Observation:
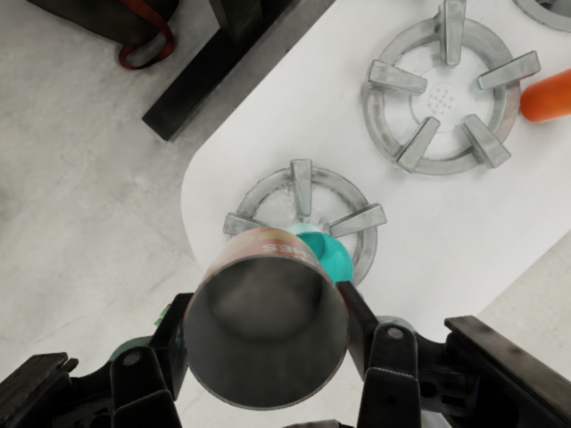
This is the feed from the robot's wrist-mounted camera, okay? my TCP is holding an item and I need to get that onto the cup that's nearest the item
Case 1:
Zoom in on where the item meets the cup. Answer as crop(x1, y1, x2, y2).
crop(120, 100, 420, 400)
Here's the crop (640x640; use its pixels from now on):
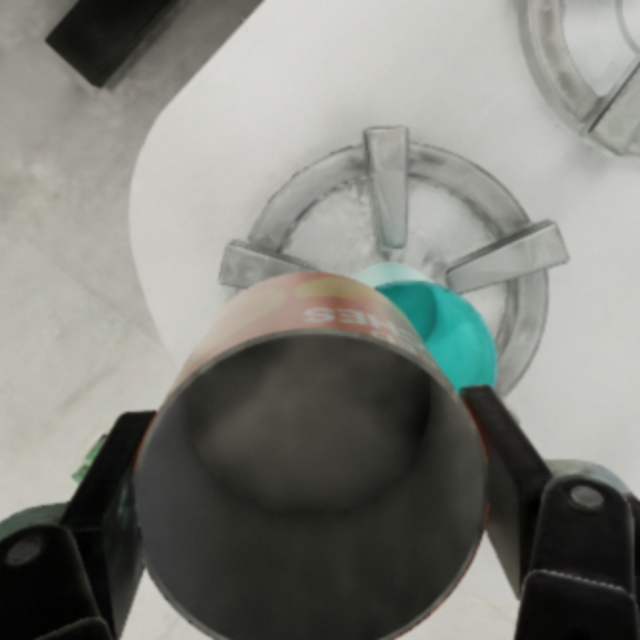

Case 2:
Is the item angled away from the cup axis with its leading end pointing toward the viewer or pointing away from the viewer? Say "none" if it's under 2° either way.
none

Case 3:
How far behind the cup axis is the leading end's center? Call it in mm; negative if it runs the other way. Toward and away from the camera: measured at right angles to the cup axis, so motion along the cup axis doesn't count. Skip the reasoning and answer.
2

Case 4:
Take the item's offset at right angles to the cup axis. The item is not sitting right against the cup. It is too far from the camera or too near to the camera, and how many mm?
Too far from the camera, by 2 mm.
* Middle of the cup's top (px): (409, 367)
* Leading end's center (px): (310, 389)
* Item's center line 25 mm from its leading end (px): (311, 429)
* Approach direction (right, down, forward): [-0.02, -0.12, 0.99]
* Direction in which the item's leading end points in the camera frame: [-0.08, -0.14, 0.99]
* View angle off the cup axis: 19°
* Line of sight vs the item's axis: 21°
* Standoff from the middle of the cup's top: 3 mm
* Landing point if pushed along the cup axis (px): (310, 385)
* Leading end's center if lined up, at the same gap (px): (411, 371)
